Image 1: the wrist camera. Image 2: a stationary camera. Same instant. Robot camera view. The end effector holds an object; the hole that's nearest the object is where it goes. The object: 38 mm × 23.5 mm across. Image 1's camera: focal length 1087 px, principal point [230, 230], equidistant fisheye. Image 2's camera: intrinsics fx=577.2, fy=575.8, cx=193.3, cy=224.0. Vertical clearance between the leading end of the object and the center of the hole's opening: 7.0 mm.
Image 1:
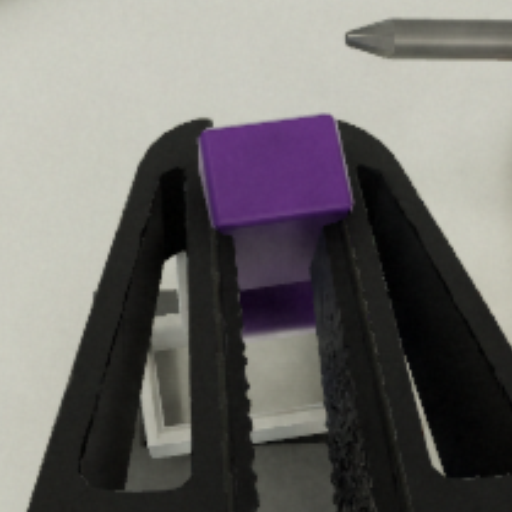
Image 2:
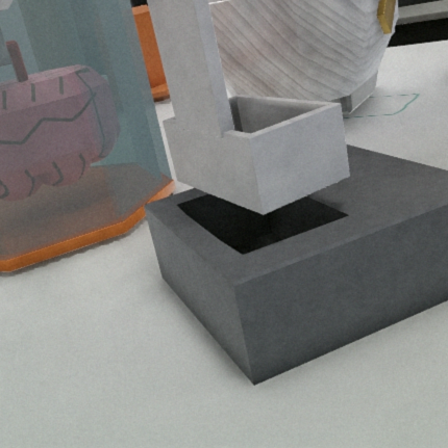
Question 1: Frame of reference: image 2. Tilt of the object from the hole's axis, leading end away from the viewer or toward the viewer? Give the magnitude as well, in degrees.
Away, 0.8 deg
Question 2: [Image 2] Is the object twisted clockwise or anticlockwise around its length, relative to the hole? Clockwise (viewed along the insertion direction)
Anticlockwise
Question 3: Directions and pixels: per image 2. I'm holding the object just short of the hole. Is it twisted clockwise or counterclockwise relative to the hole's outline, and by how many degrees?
Counterclockwise, 7.4 degrees.
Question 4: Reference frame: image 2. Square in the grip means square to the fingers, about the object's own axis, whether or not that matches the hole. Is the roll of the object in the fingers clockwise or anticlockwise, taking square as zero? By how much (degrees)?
Anticlockwise, 6.8 deg
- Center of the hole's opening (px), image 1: [242, 380]
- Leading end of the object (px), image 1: [242, 384]
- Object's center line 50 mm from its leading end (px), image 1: [253, 316]
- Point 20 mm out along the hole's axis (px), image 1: [246, 359]
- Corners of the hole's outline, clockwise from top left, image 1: [138, 318], [340, 314], [347, 442], [140, 447]
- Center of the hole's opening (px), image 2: [252, 209]
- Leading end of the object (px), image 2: [256, 179]
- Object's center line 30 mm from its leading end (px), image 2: [230, 48]
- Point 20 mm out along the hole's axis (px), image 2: [237, 127]
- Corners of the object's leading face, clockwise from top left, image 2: [177, 181], [251, 152], [351, 176], [263, 215]
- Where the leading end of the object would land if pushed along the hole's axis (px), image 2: [261, 207]
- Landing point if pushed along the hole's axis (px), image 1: [241, 391]
